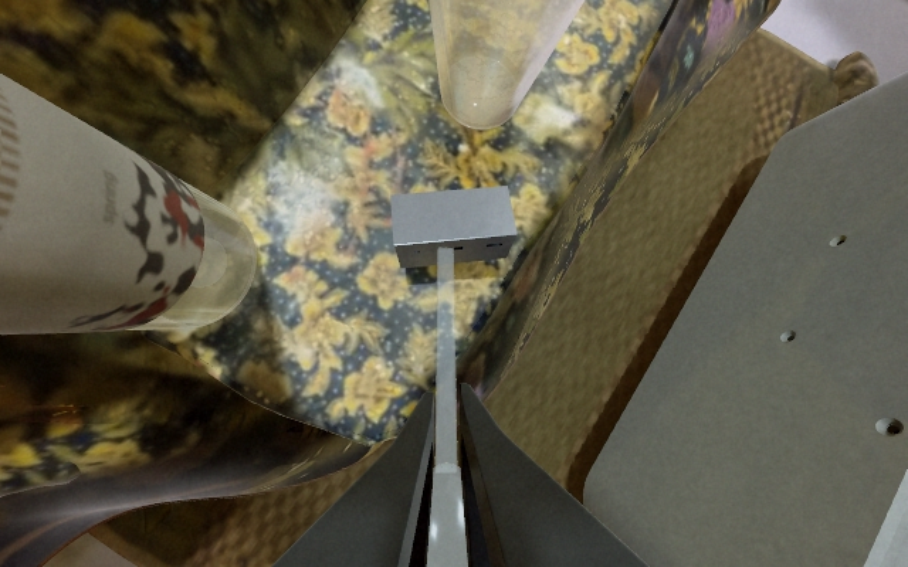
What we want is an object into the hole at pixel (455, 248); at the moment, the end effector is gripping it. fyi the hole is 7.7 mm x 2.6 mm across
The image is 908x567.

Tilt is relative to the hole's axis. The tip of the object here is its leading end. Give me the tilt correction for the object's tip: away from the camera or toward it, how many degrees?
Toward the camera, 9°
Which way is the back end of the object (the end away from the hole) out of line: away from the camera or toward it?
Toward it
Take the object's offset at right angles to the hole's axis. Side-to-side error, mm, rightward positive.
-4.5 mm
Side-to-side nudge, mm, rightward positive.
4.5 mm
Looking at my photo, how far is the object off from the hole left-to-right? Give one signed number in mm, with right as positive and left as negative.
-4.5 mm
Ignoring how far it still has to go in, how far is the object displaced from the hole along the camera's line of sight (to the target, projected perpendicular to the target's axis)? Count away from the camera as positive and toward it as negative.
-7.7 mm
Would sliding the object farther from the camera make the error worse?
No
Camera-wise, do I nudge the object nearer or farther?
farther
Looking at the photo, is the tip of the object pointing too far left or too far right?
It's pointing too far right.
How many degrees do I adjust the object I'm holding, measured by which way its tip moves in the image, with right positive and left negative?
-5°
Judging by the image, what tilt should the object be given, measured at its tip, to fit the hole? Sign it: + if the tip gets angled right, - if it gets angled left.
-5°
